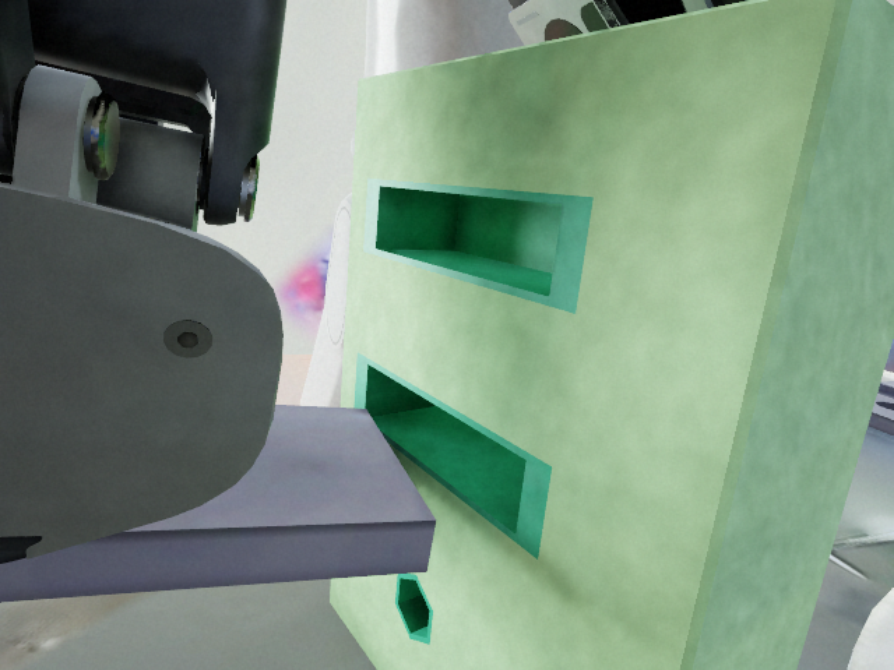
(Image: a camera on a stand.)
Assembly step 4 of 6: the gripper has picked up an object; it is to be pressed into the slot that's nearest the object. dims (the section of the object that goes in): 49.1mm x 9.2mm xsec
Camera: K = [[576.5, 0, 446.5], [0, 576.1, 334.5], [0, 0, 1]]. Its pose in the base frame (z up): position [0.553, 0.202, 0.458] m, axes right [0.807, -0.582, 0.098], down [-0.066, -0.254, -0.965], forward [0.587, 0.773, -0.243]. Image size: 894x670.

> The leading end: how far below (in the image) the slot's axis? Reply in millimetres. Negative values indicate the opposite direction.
6.0
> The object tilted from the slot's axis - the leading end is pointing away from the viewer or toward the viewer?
Toward
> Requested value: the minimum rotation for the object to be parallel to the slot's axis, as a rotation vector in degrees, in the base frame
[0, -5, 15]
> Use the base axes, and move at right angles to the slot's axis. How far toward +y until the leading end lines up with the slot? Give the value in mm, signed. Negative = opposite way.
-0.7
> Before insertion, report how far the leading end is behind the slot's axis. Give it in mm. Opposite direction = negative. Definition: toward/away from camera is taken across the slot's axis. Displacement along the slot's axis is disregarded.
4.3
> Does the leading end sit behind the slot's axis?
Yes
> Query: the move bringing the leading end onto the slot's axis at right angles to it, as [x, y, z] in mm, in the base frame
[0.0, -0.7, 7.3]
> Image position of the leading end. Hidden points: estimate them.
(390, 475)
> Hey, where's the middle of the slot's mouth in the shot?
(429, 435)
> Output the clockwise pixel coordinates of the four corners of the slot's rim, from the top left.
(367, 364), (526, 460), (515, 534), (364, 418)
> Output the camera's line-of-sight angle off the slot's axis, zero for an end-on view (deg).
57°
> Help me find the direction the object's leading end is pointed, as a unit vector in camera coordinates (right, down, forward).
[0.92, 0.08, 0.38]
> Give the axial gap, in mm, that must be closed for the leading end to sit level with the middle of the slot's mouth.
7.9 mm
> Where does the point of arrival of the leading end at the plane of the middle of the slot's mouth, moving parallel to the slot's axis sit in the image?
(424, 467)
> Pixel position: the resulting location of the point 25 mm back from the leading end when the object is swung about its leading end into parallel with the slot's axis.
(263, 505)
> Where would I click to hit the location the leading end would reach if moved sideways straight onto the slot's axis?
(395, 442)
